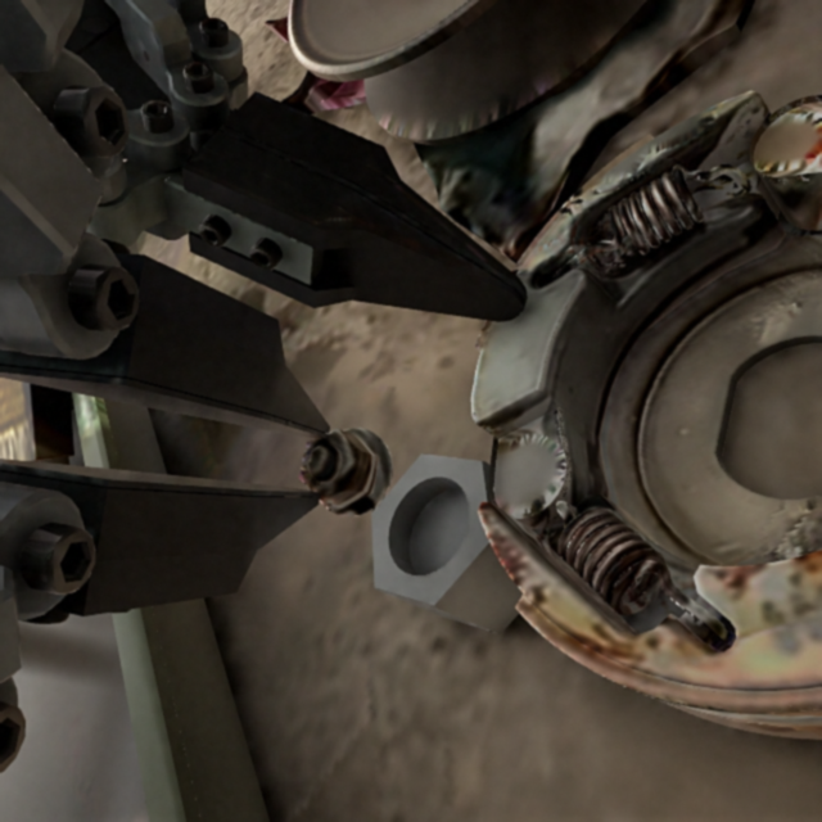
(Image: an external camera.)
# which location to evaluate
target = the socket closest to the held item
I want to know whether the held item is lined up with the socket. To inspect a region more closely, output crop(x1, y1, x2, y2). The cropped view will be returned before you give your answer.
crop(270, 300, 580, 610)
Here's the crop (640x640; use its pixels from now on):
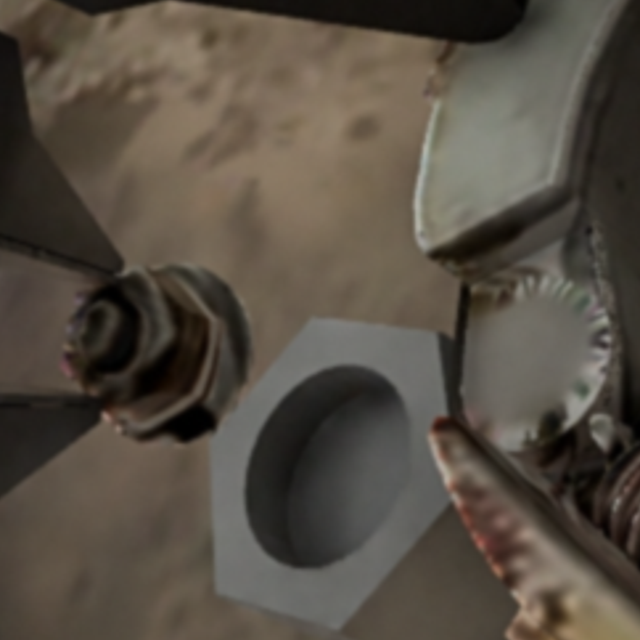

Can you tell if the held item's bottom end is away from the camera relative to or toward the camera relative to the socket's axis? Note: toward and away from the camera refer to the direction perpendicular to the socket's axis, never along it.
toward

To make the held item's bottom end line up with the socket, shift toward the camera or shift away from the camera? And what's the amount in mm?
away, 2 mm
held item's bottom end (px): [172, 355]
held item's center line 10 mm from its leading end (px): [108, 334]

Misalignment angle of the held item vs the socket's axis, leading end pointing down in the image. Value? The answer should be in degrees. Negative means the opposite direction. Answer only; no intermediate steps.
-5

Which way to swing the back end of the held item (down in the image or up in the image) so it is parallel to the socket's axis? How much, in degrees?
up, 5°
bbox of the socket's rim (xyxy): [244, 364, 410, 568]
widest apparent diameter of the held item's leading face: 185 px
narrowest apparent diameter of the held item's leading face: 158 px

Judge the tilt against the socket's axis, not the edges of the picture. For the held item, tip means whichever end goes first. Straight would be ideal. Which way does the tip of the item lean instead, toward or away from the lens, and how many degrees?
Away from the lens, 21°
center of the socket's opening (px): [324, 464]
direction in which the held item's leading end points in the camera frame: [0.42, 0.22, 0.88]
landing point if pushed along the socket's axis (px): [347, 449]
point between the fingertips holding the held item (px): [85, 338]

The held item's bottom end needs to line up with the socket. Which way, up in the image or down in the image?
down
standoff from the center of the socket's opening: 23 mm
